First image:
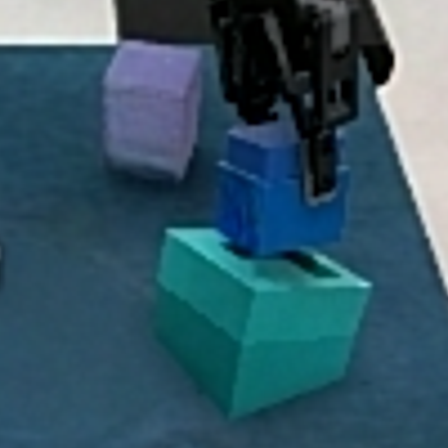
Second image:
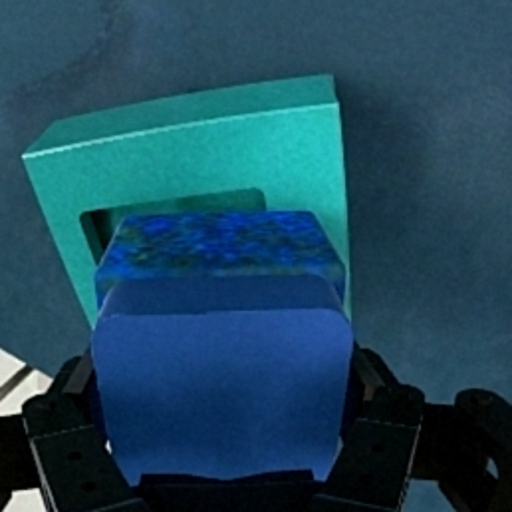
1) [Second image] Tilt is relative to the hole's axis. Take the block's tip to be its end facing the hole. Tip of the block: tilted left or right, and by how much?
Left by 3°
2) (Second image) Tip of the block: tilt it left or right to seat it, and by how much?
Right by 3°
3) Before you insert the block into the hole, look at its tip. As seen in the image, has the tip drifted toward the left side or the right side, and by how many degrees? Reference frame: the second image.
The left side, 3 degrees
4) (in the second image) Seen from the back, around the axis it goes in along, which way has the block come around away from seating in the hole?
Clockwise
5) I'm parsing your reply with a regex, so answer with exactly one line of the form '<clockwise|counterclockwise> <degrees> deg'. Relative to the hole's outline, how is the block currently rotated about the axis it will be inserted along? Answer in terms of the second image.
clockwise 9 deg
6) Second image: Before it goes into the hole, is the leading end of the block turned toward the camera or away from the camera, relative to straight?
away
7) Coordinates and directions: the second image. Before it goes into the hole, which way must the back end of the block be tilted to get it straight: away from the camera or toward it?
The back end must be tilted 12° away from the camera.
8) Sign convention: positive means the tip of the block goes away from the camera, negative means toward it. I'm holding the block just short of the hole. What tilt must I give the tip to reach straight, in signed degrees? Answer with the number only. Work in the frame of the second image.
-12
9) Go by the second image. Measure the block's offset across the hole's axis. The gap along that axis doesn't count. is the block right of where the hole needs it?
yes
